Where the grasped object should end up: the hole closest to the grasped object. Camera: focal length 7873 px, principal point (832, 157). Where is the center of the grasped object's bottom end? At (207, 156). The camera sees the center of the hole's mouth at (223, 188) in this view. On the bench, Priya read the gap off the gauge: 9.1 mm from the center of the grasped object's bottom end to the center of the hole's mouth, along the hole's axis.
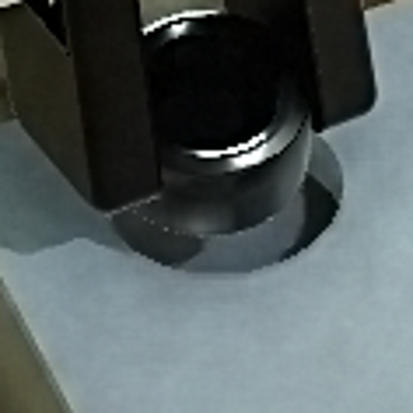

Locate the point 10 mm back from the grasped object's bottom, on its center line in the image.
(210, 99)
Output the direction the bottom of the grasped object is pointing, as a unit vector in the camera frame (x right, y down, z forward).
[-0.09, 0.56, 0.82]
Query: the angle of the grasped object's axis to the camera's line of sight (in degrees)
34.2
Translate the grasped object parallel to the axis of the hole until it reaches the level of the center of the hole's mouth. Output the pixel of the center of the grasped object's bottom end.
(211, 219)
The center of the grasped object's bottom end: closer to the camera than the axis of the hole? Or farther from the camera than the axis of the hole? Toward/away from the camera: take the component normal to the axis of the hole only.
closer
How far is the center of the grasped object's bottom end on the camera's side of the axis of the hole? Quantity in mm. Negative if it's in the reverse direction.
4
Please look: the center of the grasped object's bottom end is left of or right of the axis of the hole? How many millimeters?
1 mm left
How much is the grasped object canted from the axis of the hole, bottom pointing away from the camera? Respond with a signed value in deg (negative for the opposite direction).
9.8
